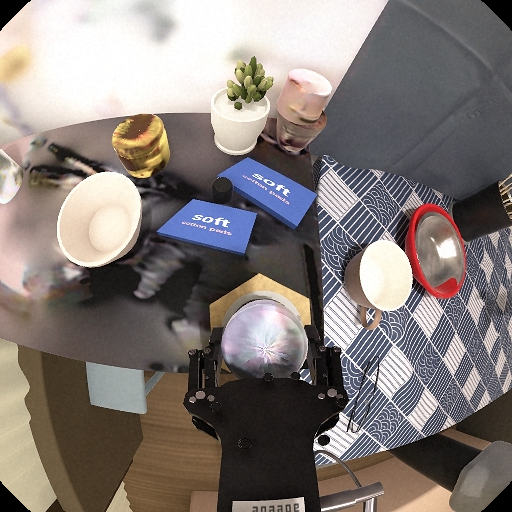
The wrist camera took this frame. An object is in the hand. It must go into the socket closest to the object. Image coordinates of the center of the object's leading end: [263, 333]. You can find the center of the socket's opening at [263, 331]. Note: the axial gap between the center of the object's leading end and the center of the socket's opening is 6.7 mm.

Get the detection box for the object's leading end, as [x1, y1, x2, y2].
[229, 299, 297, 364]
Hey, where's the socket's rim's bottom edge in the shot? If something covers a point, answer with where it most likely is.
[263, 364]
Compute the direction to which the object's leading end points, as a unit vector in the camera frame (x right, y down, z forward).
[0.02, 0.10, 0.99]
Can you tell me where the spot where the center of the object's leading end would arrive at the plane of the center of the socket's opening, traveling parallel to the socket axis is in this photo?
[262, 332]
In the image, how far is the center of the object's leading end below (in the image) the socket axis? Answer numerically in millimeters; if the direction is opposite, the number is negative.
0.3
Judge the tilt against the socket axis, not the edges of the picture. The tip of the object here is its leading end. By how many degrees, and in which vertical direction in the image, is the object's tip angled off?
7° up
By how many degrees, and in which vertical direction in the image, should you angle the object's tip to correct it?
7° down
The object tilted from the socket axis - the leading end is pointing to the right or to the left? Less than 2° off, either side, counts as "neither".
Right
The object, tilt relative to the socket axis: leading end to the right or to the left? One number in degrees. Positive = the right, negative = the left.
10
